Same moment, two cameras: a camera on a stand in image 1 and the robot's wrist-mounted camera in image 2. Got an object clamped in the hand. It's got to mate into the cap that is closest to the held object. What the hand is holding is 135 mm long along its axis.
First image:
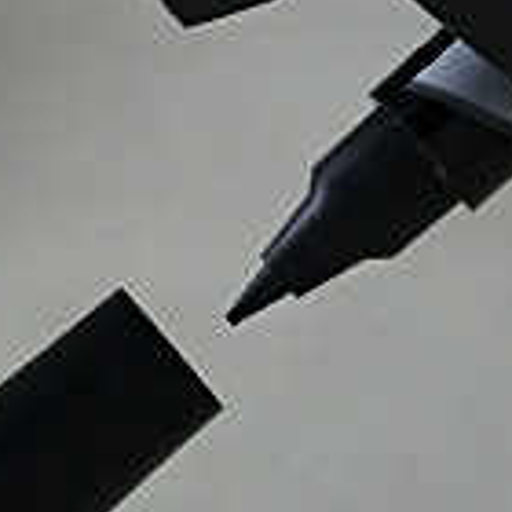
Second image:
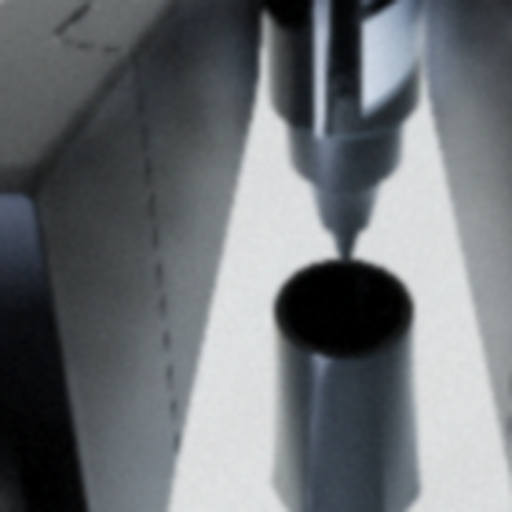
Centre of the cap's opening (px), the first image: (172, 347)
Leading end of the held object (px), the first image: (228, 321)
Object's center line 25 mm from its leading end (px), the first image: (436, 139)
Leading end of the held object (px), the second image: (345, 259)
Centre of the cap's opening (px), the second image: (343, 307)
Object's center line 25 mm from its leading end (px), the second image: (344, 71)
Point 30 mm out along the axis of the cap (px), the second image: (340, 81)
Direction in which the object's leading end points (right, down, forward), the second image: [0.06, 0.74, 0.67]
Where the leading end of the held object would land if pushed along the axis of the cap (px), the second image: (345, 296)
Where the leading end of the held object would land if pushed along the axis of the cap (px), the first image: (183, 360)

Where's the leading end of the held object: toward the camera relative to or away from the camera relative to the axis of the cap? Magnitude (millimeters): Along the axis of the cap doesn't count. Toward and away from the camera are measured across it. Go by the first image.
Away, 0.5 mm

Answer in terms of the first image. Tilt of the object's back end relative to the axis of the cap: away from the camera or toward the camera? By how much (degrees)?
Toward, 1°

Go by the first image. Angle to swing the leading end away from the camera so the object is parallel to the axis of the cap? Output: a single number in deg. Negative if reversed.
-1

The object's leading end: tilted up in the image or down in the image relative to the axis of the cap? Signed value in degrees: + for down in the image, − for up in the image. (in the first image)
1

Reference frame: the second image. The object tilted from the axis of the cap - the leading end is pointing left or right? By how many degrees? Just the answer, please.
0°

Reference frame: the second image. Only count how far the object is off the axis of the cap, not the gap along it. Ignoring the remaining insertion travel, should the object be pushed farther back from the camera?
No.

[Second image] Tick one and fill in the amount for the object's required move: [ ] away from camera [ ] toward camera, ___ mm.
Toward camera, 1.6 mm
